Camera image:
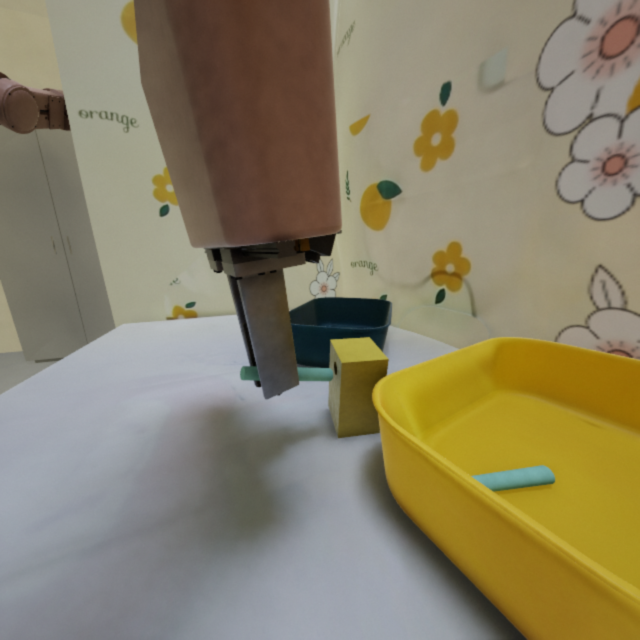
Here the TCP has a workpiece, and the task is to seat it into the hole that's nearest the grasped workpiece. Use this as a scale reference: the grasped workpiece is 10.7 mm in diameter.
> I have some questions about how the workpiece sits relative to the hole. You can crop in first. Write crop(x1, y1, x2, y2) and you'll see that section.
crop(280, 310, 380, 410)
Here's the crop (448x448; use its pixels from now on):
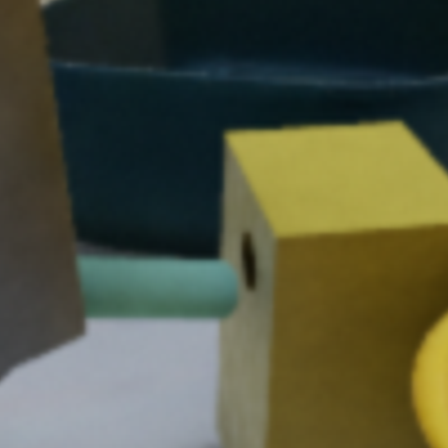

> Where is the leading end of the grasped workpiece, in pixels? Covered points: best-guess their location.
x=222, y=290

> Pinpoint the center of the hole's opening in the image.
x=248, y=261

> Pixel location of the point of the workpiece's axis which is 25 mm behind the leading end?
x=107, y=288

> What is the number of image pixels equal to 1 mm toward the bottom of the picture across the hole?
5.4

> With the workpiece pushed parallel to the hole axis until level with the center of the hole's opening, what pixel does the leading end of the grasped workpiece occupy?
x=252, y=287

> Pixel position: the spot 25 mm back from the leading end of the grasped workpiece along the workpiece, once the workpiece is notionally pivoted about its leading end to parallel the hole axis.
x=86, y=301

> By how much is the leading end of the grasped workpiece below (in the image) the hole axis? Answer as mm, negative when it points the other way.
+4.8

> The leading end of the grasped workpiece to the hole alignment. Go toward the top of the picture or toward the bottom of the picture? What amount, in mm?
up, 4.8 mm

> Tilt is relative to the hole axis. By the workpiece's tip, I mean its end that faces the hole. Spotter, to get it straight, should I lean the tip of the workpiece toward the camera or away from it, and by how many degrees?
Toward the camera, 27°

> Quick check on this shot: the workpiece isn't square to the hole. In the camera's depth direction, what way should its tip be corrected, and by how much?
Toward the camera, 27°

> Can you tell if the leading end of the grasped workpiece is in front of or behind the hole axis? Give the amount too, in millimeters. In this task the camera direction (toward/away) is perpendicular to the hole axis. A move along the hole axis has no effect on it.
Can't tell exactly from this view: somewhere between 12.0 mm in front and 4.0 mm behind. A closer look or another angle would help.

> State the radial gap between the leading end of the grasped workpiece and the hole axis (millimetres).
5.0 mm
